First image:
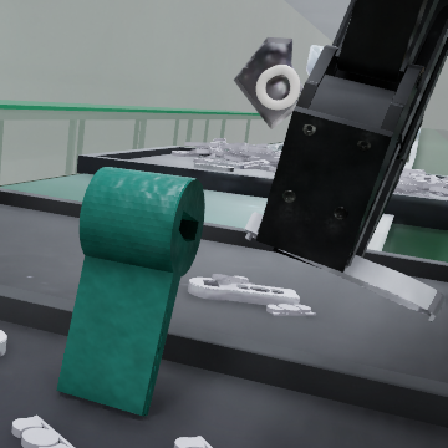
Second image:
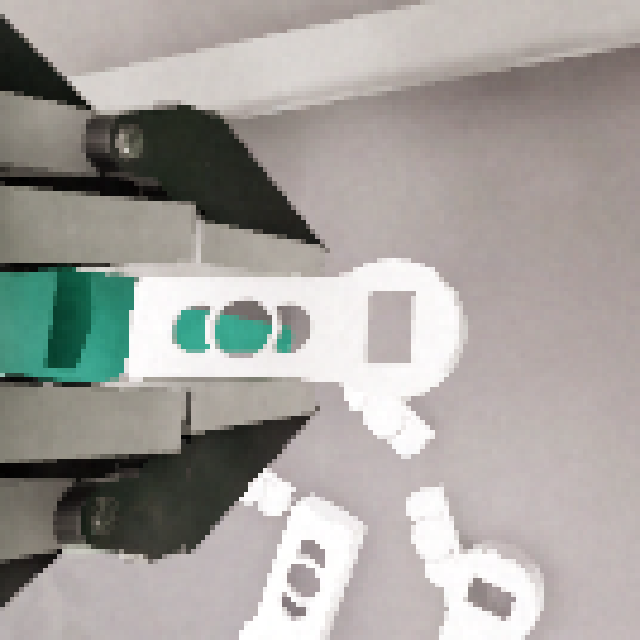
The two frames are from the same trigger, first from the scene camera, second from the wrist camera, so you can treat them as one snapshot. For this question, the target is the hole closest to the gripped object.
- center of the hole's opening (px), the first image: (188, 228)
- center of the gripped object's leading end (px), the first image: (251, 227)
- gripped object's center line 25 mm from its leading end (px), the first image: (327, 260)
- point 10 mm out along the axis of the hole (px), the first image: (217, 233)
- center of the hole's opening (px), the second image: (72, 318)
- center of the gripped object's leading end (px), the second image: (143, 330)
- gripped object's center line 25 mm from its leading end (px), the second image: (280, 329)
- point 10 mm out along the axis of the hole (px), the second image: (113, 318)
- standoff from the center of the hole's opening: 20.7 mm
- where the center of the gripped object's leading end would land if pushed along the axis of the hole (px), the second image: (53, 330)
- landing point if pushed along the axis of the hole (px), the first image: (188, 217)
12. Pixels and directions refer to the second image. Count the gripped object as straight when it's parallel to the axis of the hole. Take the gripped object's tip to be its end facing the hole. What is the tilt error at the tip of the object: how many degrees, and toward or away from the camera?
14.7° toward the camera
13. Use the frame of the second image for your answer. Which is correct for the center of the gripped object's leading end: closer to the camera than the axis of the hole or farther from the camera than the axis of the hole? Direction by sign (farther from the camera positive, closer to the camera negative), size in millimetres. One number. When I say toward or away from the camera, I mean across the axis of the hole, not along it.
-3.6
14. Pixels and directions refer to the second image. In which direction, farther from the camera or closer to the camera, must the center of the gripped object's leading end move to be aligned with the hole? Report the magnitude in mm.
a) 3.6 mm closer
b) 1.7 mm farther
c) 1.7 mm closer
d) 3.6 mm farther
d
